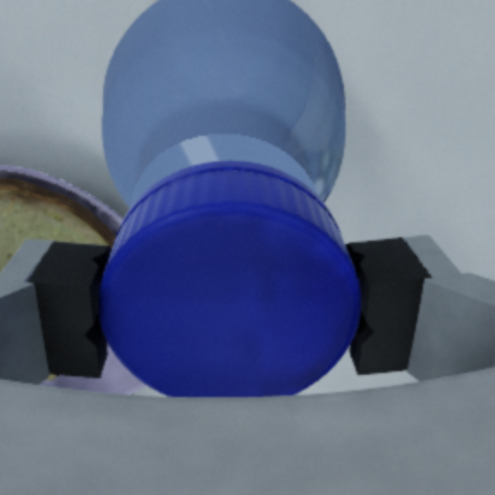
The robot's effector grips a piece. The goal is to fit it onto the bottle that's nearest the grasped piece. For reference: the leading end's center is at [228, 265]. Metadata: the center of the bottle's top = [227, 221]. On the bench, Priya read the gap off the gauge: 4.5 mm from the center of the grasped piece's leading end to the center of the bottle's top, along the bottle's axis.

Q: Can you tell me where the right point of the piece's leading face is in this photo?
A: [342, 258]
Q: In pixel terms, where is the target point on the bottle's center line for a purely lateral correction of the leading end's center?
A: [227, 234]
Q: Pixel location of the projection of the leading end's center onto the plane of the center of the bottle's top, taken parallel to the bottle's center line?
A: [228, 251]
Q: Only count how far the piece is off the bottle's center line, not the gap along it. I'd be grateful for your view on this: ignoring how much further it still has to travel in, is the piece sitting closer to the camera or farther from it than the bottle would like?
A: farther
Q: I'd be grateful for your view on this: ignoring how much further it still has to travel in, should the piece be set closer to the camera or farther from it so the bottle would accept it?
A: closer
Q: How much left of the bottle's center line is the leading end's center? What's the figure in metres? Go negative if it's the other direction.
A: 0.000
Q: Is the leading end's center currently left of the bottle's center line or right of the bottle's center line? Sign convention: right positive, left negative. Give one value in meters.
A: 0.000
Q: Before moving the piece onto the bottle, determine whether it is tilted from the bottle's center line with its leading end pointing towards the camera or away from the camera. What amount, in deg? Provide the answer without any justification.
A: 5.2° away
